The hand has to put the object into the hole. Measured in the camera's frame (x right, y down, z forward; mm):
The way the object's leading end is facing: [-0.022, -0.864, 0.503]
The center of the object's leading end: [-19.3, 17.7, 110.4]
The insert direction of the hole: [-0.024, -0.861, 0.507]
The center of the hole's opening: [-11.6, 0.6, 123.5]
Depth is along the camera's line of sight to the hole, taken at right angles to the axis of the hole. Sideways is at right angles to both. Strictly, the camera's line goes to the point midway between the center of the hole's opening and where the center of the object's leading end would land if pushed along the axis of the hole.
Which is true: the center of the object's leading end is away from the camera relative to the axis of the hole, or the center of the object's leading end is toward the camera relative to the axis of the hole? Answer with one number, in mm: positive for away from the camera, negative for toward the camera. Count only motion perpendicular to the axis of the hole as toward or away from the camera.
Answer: -1.5

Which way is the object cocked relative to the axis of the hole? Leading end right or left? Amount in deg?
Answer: 0.0°

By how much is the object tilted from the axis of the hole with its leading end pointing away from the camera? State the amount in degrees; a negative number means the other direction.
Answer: -0.3

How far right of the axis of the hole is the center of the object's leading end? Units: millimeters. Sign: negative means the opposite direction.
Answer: -8.4
